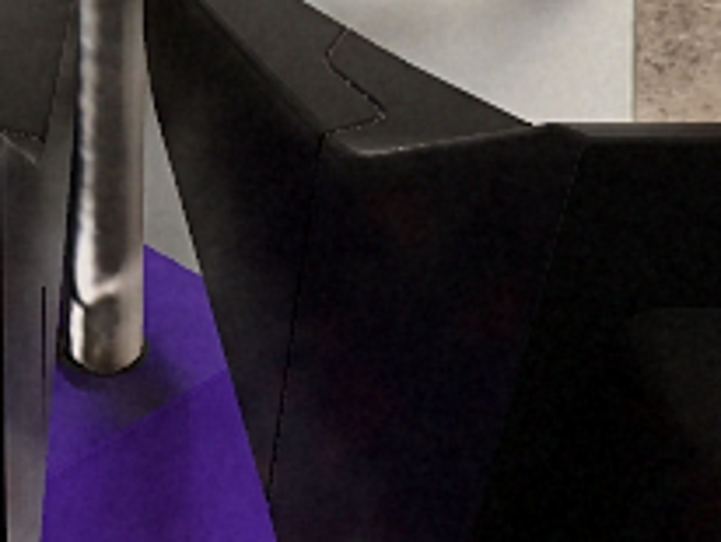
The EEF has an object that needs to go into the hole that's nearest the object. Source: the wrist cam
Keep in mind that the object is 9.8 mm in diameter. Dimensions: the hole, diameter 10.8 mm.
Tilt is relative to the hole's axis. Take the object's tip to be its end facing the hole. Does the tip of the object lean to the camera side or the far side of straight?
It leans to the far side, by 2°.

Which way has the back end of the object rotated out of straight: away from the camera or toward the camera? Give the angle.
Toward the camera, 2°

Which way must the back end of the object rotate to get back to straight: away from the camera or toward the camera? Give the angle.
Away from the camera, 2°

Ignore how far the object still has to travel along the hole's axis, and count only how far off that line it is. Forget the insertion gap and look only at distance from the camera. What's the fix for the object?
Move it away from the camera.

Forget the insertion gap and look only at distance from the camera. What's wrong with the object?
Too close to the camera.

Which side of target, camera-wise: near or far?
Near.
